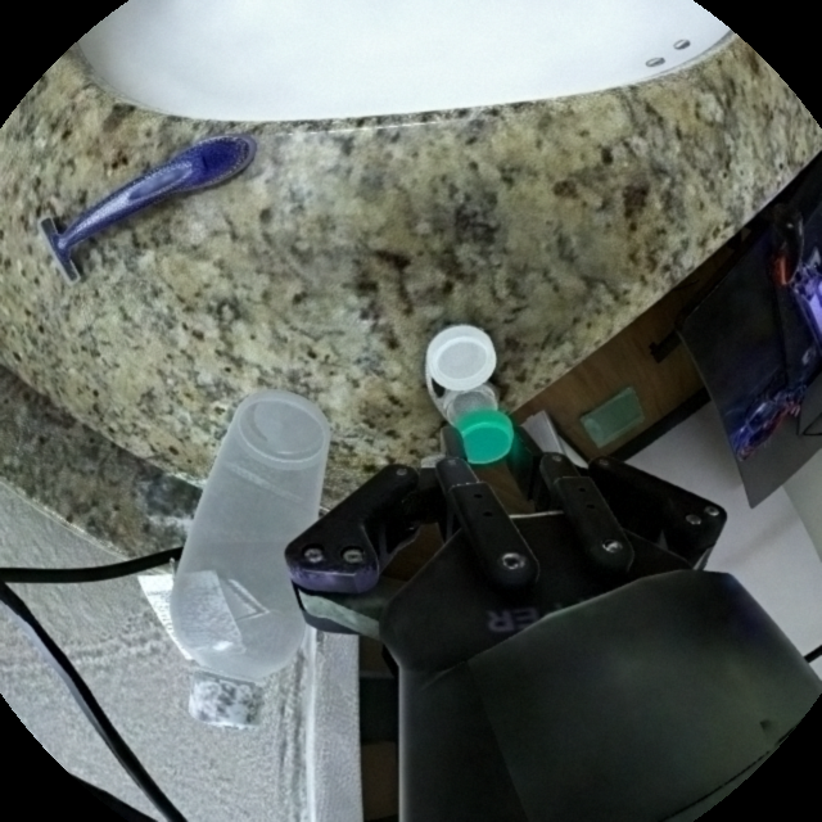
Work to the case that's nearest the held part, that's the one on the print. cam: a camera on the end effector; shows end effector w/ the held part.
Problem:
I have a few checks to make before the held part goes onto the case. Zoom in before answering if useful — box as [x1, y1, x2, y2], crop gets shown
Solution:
[410, 340, 540, 470]
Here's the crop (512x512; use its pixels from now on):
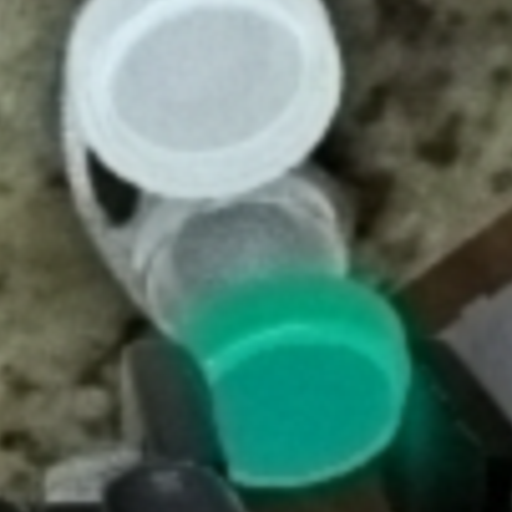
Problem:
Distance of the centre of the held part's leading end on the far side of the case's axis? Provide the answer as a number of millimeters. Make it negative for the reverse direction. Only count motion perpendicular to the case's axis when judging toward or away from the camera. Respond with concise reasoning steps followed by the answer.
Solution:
Leading end at [284, 363], case at [244, 277]
Gap along the axis ≈ 11.8 mm
Pushed straight on, it lands at [267, 297]
Its miss has a component of 25.7 px farther from the camera
Scale that way ≈ 5.35 px/mm
Offset = 25.7 / 5.35 = 4.8 mm
Answer: 4.8
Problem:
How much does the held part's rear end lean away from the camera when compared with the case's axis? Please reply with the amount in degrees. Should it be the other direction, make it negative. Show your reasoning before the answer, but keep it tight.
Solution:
Leading end at [284, 363]
10 mm back along its center line: [297, 421]
If it were straight, that would be at [300, 422]
The difference has a component of 1.8 px closer to the camera
At about 5.13 px/mm, that's 1.8 / 5.13 = 0.4 mm
Its rear end leans asin(0.4 / 10) = 2° that way, so its leading end points farther from the camera
Answer: -2
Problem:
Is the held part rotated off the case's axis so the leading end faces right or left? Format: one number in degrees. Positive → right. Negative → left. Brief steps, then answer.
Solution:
Leading end at [284, 363]
10 mm back along its center line: [297, 421]
If it were straight, that would be at [300, 422]
The difference has a component of 2.6 px left
At about 8.2 px/mm, that's 2.6 / 8.2 = 0.3 mm
Its rear end leans asin(0.3 / 10) = 2° that way, so its leading end points right
Answer: 2
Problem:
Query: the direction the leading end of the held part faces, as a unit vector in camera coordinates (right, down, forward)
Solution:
[-0.01, -0.67, 0.74]
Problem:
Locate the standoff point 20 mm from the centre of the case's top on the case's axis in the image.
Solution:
[273, 391]
